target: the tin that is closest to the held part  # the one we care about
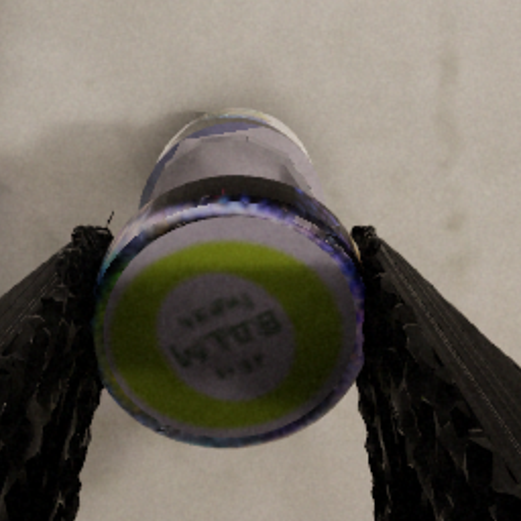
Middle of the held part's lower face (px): [229, 299]
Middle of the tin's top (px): [230, 227]
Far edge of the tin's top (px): [228, 316]
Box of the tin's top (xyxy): [143, 140, 318, 314]
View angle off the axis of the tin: 21°
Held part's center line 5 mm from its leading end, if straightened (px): [229, 317]
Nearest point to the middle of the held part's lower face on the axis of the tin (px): [228, 298]
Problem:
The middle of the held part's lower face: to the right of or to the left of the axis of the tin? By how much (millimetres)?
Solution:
Right, 0.1 mm
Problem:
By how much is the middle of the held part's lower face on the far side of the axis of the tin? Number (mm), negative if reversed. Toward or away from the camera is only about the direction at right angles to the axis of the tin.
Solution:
0.3
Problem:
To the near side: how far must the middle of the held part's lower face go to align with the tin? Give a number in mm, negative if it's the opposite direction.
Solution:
0.3
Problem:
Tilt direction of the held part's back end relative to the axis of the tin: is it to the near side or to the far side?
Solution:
Far side
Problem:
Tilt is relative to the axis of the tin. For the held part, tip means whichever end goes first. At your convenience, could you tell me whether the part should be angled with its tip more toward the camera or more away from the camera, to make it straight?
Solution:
Away
